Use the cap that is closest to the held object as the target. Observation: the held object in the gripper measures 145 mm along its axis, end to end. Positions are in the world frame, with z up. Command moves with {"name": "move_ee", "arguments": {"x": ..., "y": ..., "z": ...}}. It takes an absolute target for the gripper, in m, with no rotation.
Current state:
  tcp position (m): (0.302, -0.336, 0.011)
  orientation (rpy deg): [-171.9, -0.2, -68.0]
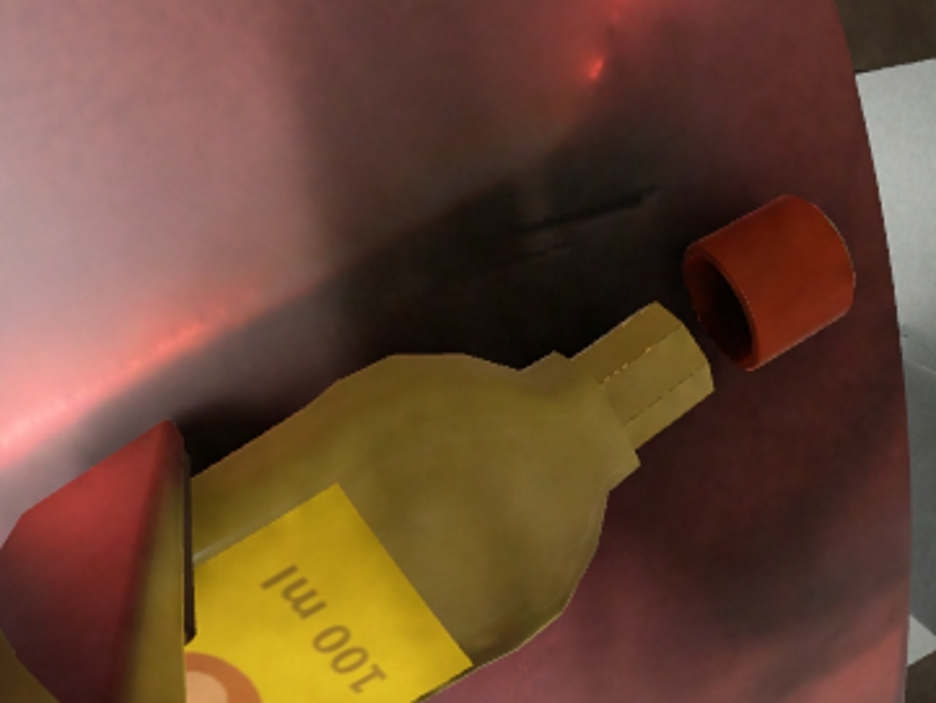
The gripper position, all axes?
(0.302, -0.336, 0.011)
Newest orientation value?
[-171.9, -0.2, -68.0]
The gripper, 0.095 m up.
{"name": "move_ee", "arguments": {"x": 0.302, "y": -0.336, "z": 0.106}}
